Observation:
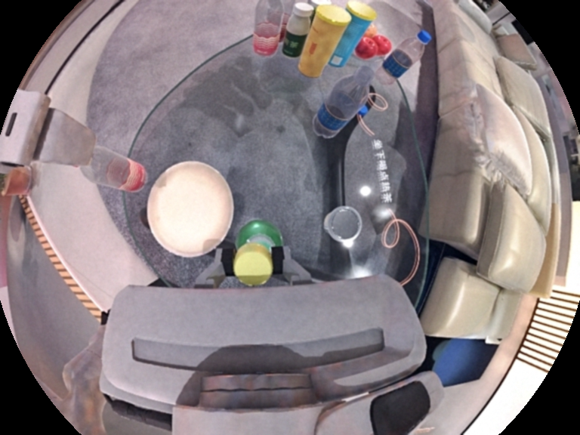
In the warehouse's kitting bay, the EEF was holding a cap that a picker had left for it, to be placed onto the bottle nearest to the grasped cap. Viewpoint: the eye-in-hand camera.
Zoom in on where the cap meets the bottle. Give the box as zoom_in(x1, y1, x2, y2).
zoom_in(210, 210, 310, 310)
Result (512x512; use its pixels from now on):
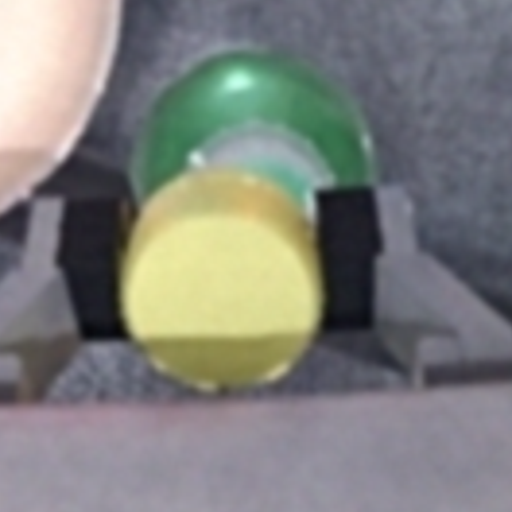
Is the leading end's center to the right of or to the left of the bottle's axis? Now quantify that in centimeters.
0.61 cm left
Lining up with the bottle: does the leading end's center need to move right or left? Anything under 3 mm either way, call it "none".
right
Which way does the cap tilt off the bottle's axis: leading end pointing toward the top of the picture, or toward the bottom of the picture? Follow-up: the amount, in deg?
9° up
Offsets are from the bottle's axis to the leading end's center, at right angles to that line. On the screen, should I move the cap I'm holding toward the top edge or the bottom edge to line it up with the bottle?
top
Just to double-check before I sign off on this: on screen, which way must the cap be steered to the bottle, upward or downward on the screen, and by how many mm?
Upward, 2.6 mm
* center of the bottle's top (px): [258, 212]
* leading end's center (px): [224, 259]
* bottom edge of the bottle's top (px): [259, 277]
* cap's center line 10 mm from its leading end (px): [222, 281]
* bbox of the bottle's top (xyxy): [193, 147, 323, 276]
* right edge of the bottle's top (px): [324, 211]
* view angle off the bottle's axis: 9°
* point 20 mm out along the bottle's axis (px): [259, 229]
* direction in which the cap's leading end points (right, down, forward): [-0.14, -0.14, 0.98]
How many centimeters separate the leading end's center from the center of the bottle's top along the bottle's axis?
Unclear when looking along the axis: about 3.10 to 5.30 cm. A side view would settle it.
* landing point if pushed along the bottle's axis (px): [227, 225]
